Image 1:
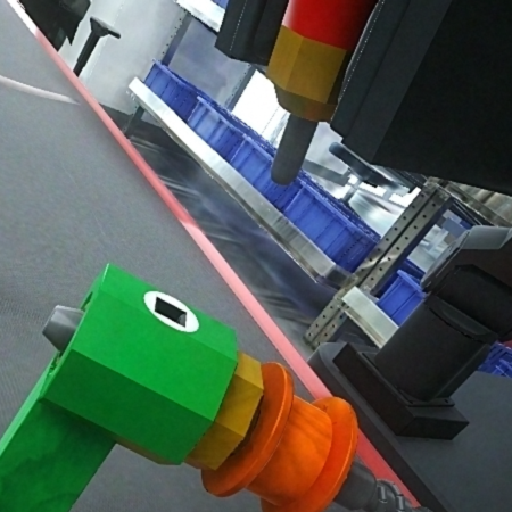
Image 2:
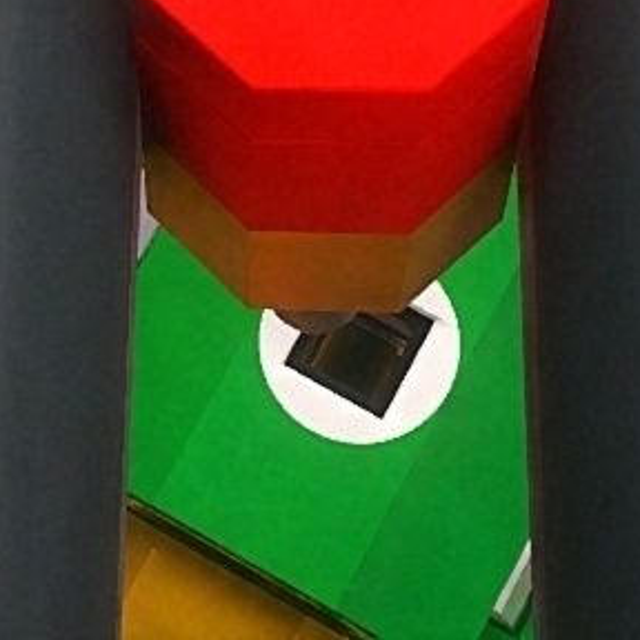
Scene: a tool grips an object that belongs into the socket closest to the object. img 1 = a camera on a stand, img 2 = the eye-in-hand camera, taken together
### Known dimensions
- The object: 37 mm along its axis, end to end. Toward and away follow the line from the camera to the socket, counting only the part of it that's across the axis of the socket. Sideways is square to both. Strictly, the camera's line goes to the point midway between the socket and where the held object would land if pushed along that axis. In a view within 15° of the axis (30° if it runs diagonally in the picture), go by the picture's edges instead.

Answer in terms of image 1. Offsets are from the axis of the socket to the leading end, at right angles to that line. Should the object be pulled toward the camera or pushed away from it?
pushed
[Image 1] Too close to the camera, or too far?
Too close.
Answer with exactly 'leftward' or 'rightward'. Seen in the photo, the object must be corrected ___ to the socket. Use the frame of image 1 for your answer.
leftward
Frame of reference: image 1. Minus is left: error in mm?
4 mm
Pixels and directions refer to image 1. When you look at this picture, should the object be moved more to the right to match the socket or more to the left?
left
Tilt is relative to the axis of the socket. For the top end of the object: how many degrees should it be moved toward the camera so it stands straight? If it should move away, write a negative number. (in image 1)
-11°
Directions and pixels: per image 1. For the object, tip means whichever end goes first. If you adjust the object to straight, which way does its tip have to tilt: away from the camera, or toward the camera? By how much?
Toward the camera, 11 degrees
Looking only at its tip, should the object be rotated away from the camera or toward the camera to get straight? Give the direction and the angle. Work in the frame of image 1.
Toward the camera, 11°
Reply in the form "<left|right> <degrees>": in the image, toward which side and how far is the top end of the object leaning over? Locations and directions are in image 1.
left 13
